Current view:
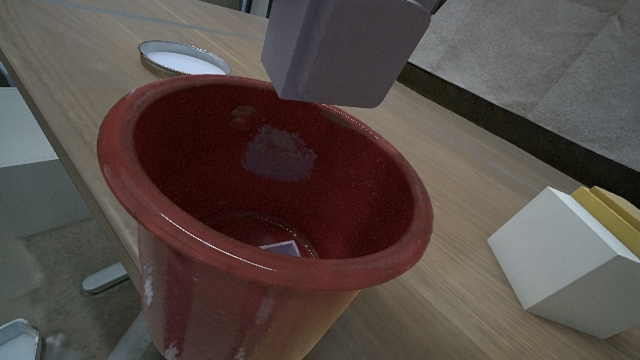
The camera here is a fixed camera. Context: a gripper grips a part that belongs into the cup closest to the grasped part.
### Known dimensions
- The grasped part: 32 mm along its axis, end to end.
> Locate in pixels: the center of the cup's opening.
(297, 140)
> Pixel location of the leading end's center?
(318, 85)
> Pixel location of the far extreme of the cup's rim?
(313, 98)
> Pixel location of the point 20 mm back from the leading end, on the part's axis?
(346, 15)
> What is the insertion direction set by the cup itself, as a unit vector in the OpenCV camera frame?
[-0.35, 0.75, 0.56]
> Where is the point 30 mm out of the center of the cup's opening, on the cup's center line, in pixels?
(335, 36)
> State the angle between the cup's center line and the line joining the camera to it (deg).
62°
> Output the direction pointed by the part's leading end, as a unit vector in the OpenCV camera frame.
[-0.36, 0.64, 0.67]
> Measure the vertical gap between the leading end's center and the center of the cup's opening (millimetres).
14.7 mm
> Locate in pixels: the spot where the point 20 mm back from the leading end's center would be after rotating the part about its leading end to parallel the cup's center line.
(344, 12)
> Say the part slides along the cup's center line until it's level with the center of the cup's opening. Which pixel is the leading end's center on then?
(303, 127)
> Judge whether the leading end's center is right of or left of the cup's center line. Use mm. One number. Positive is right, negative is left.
0.2
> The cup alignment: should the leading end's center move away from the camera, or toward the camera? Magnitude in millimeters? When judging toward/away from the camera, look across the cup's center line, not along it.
Toward, 10.8 mm
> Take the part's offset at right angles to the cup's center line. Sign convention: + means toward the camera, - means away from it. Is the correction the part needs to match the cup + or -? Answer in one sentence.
The correction is +.
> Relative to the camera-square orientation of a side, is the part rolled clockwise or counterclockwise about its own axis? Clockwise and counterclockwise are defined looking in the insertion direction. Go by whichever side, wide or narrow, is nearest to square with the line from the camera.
Counterclockwise
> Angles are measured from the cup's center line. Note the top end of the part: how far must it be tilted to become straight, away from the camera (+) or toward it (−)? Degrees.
9°
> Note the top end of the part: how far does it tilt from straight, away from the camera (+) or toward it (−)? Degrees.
-9°
